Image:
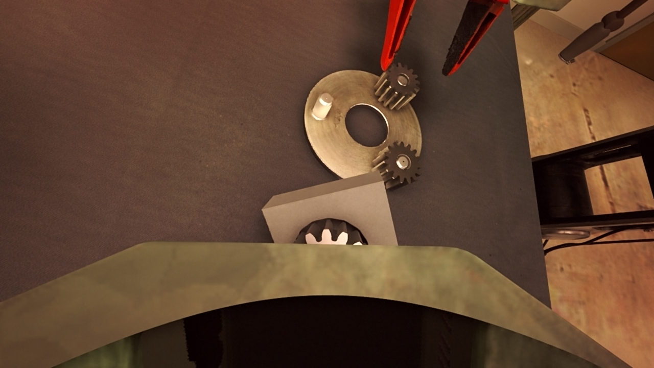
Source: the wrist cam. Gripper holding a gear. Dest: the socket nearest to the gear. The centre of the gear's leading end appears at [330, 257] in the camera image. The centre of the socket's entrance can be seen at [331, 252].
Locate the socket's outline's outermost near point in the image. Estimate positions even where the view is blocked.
[335, 218]
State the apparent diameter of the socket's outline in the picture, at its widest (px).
76
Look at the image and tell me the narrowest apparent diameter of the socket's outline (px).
65
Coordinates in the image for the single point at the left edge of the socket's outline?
[293, 246]
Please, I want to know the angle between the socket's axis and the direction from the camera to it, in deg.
33.4
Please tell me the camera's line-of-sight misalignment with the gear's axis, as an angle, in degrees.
17.8
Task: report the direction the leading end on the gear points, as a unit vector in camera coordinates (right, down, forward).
[0.05, -0.02, 1.00]
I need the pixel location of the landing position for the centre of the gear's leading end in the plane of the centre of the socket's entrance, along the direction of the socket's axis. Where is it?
[331, 248]
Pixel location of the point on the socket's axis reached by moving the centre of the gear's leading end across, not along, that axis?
[329, 261]
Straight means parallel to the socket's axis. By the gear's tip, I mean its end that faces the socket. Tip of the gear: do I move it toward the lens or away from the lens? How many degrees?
Toward the lens, 16.6°
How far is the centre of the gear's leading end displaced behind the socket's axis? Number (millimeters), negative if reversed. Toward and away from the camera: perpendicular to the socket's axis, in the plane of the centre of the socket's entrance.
-2.8
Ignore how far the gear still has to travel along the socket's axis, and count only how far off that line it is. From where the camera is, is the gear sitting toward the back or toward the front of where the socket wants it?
front
